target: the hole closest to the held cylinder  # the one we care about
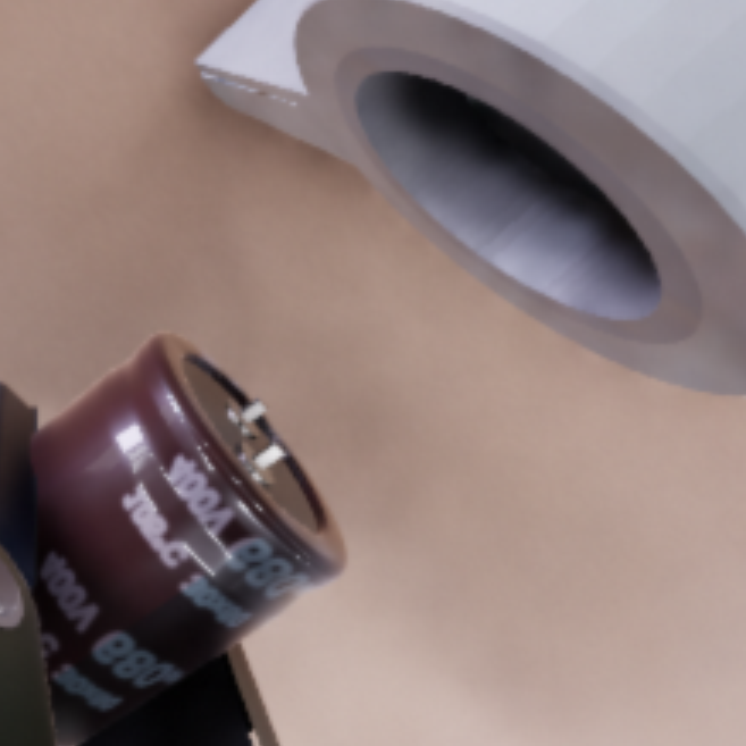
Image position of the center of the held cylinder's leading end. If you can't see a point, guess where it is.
[271, 423]
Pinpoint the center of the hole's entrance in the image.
[485, 196]
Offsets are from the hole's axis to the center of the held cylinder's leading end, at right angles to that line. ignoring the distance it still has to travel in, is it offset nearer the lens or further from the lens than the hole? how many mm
further from the lens, 7.1 mm
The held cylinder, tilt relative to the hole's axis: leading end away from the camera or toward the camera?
toward
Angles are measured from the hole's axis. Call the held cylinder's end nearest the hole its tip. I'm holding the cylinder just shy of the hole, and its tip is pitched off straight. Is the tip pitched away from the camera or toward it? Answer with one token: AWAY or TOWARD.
TOWARD
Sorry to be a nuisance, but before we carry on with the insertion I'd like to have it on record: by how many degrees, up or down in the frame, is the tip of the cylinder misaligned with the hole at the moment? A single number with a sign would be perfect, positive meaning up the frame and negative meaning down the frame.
-4°
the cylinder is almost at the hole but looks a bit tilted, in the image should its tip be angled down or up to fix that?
its tip should be angled up.
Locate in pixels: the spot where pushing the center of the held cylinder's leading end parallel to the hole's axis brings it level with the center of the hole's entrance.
[490, 233]
